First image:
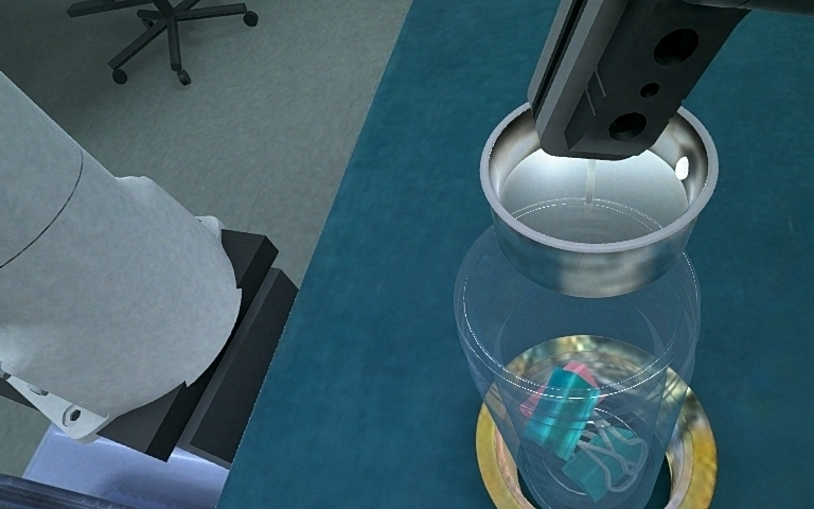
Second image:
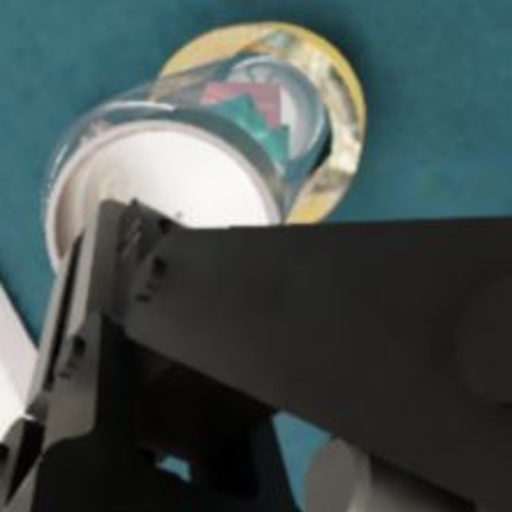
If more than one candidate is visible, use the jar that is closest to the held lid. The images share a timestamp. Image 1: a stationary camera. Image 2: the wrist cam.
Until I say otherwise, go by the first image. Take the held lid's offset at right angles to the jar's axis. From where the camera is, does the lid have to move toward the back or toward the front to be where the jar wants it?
front
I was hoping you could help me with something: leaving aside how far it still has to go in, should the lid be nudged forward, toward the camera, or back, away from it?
forward
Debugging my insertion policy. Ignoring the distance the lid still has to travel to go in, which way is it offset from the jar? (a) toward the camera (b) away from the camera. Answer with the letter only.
b
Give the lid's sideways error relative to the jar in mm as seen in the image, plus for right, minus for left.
+6 mm
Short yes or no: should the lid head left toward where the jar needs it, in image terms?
Yes
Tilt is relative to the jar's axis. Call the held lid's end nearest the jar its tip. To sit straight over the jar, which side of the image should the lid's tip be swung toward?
Right
